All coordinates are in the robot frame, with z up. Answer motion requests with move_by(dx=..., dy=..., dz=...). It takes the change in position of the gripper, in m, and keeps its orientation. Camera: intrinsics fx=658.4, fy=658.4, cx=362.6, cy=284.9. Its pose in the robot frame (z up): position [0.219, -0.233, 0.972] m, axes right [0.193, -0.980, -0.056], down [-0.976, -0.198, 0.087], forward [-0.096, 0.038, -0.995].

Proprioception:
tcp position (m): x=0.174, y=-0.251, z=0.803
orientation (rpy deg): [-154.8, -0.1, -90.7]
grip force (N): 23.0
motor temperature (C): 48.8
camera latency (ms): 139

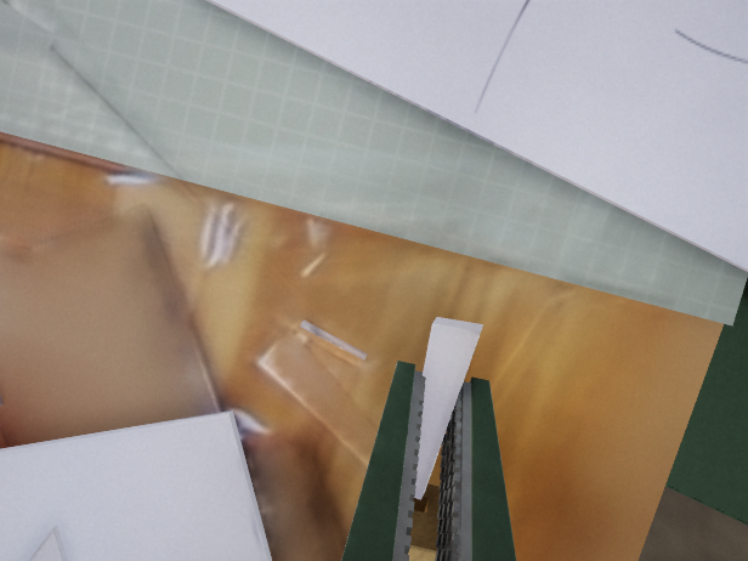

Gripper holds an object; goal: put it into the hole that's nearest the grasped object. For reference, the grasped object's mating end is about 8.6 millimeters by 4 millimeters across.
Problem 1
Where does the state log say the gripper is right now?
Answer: x=0.174, y=-0.251, z=0.803
